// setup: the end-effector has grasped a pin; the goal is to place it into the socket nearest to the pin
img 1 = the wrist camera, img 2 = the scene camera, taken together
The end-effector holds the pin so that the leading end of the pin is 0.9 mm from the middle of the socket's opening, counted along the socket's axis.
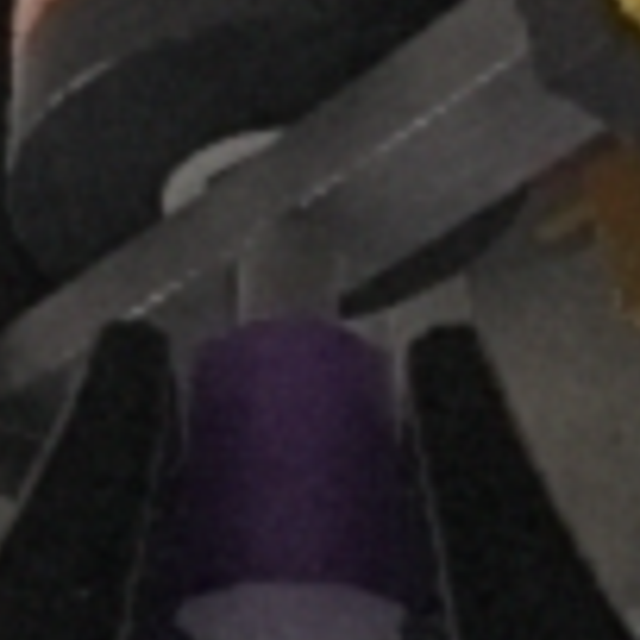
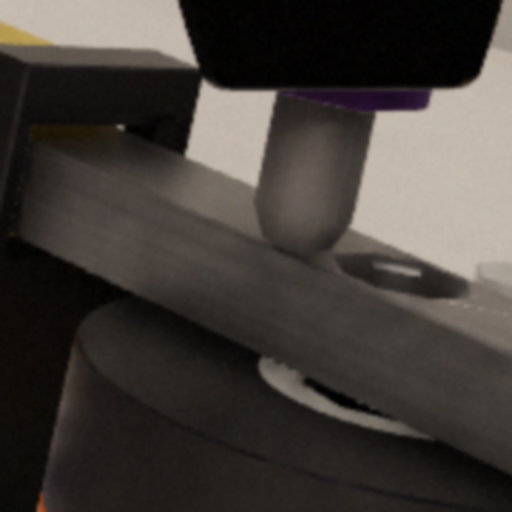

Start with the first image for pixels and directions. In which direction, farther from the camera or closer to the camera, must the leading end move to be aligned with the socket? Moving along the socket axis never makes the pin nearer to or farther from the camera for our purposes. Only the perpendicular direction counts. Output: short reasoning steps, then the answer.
The first image: leading end at (288, 231), socket at (284, 278)
The second image: leading end at (297, 241), socket at (402, 276)
Let g be the gap along the axis, d the offset away from the first image's camera, and s the offset to the right in the first image
s ≈ 0.8 mm
In the first image it looks -4.0 mm out along the axis: 0.85 g + 0.53 d = -4.0
In the second image it looks -8.9 mm across the axis (right is positive): 0.99 d - 0.16 s = -8.9
Solving: g = 0.8 mm, d = -8.9 mm
Answer: farther
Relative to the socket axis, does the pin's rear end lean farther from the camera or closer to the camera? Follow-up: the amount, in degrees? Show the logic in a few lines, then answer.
If it were straight, the pin would be seen about 56° from end-on
It's seen about 54° from end-on
Its rear end leans 56 - 54 = 2° closer to the camera, so its leading end points farther from the camera
Answer: closer, 2°
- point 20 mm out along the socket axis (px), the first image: (306, 472)
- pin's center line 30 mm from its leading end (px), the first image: (290, 549)
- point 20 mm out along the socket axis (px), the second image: (459, 39)
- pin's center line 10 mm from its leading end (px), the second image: (321, 126)
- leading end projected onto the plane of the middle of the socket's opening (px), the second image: (294, 252)
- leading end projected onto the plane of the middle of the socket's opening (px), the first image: (287, 223)
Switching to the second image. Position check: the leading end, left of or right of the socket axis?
left
